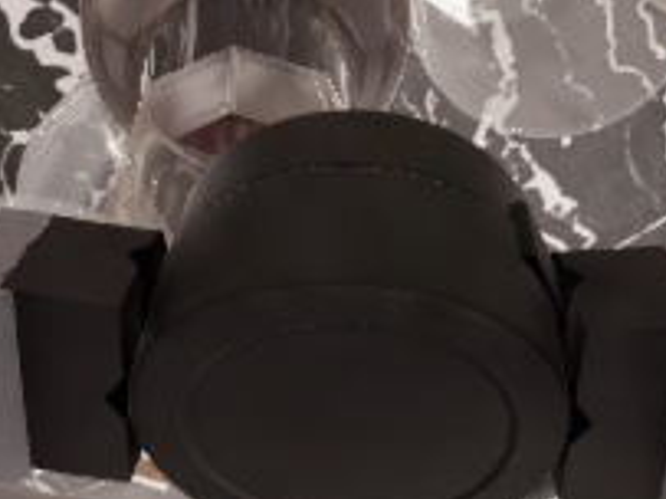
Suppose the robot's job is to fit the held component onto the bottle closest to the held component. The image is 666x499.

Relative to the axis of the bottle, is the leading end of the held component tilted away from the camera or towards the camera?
towards
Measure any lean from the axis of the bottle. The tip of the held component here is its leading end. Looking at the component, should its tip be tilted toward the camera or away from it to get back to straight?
away
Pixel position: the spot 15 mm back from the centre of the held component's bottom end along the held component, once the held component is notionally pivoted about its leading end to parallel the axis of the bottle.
[378, 334]
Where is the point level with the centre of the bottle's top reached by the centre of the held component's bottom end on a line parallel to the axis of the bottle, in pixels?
[350, 221]
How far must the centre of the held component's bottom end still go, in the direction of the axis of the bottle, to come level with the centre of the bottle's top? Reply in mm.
7.1 mm
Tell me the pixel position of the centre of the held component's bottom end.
[358, 252]
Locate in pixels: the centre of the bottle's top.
[243, 234]
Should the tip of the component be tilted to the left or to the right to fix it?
The tip should be tilted to the left.
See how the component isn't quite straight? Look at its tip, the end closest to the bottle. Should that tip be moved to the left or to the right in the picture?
Left
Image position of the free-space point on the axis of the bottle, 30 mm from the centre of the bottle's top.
[245, 406]
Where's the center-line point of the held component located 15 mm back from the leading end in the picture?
[351, 365]
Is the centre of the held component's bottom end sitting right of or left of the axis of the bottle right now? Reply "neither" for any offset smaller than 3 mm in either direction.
right
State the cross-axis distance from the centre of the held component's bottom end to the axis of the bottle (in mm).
10.7
